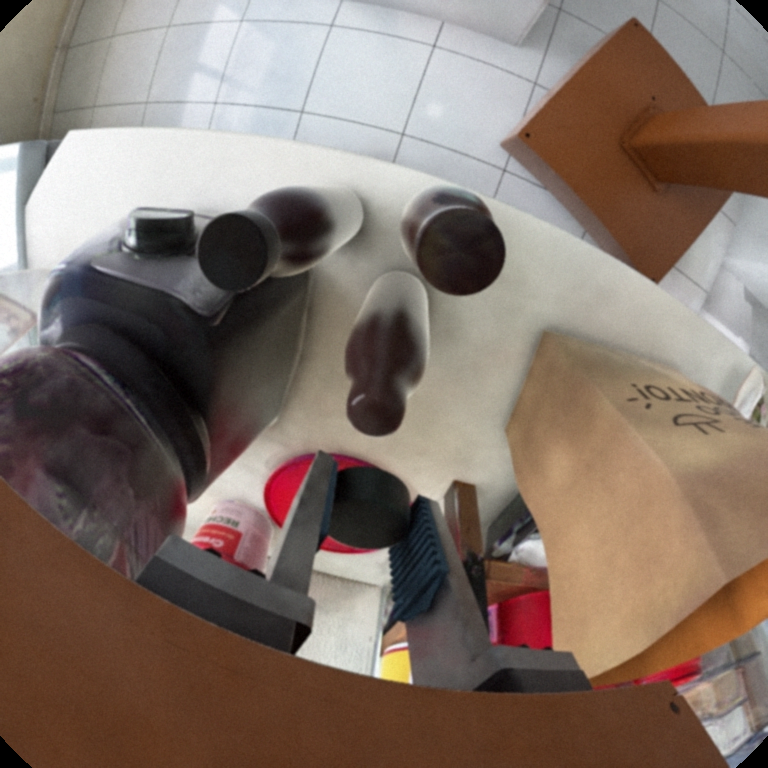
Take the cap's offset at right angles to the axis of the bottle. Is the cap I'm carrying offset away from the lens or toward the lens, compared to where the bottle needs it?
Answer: It's offset away from the lens.
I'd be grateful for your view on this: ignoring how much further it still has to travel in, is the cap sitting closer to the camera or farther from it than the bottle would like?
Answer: farther
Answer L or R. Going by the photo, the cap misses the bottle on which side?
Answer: R
